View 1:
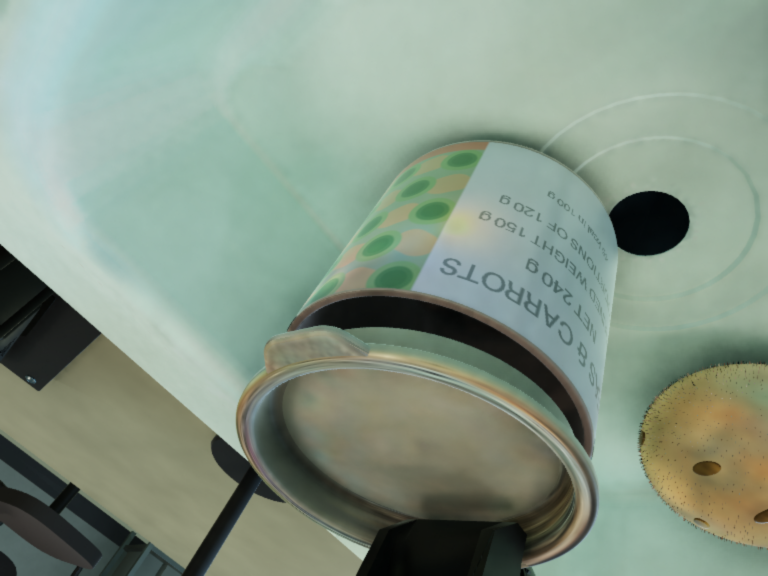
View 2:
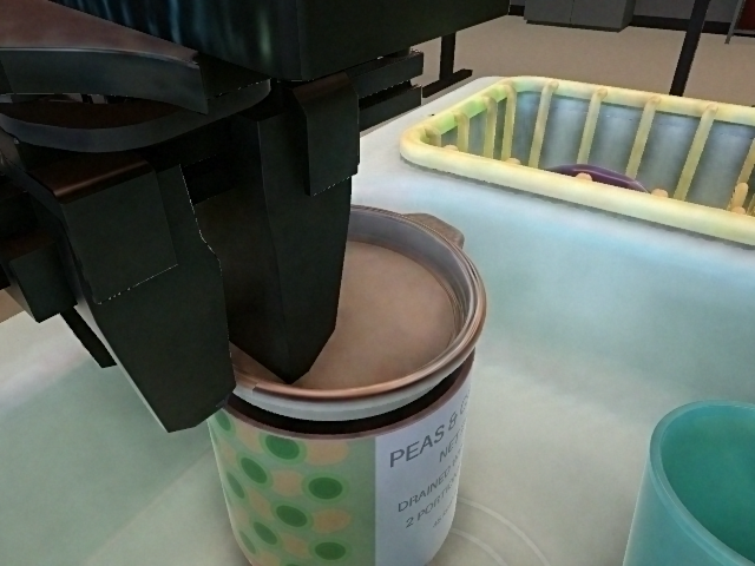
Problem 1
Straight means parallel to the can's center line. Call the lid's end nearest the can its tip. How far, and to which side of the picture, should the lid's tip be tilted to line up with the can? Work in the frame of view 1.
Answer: 6° to the right
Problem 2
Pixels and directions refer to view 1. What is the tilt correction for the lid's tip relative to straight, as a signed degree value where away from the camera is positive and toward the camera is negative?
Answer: -2°
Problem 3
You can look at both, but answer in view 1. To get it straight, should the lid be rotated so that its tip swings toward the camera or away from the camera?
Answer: Toward the camera
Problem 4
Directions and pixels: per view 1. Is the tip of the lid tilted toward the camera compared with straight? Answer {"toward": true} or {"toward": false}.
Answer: {"toward": false}
